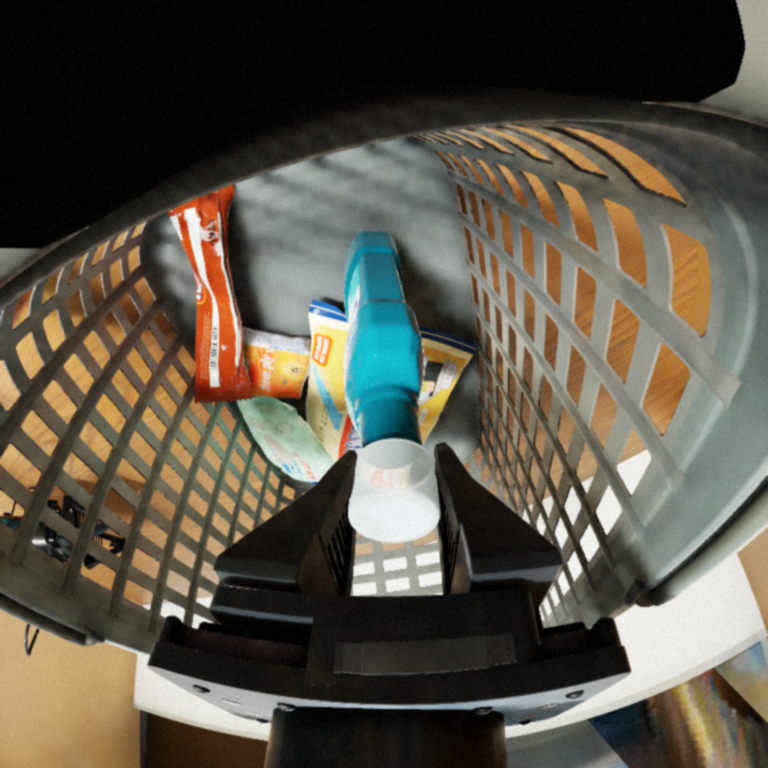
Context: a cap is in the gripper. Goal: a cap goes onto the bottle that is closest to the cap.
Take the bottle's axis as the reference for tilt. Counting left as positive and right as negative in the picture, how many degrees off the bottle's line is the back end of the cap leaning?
5°
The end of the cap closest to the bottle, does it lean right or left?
It leans right.
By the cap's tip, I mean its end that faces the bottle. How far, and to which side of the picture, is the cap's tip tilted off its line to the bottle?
5° to the right
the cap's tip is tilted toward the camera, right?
no
